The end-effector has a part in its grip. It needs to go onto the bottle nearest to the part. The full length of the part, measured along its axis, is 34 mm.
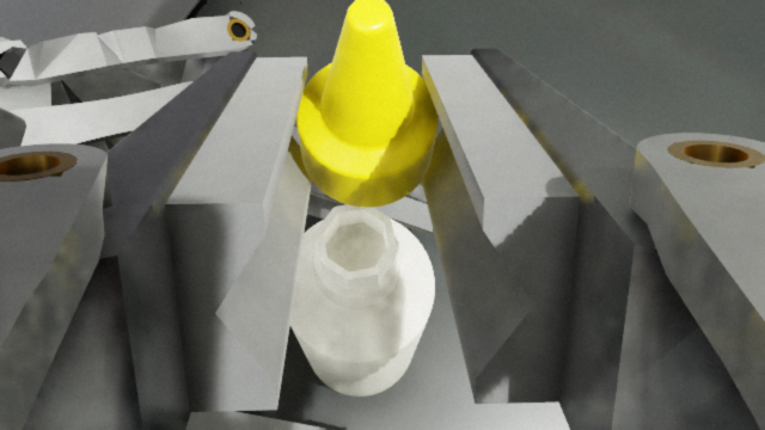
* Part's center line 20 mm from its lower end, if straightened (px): [367, 89]
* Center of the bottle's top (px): [355, 239]
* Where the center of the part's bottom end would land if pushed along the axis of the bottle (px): [366, 209]
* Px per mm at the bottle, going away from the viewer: 5.1

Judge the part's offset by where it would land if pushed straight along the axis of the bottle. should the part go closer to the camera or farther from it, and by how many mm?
closer to the camera, 5.9 mm

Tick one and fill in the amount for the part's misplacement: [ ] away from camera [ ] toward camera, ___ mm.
Away from camera, 5.9 mm

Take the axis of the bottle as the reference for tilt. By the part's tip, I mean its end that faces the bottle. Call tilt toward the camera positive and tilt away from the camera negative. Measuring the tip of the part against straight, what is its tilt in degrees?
+4.6°

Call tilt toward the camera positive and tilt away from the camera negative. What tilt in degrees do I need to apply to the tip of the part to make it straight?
-4.6°
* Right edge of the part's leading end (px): [432, 149]
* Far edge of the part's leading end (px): [366, 93]
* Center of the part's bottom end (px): [366, 149]

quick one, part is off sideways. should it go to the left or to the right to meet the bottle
to the left

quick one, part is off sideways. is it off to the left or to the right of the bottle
to the right
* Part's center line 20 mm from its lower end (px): [368, 78]
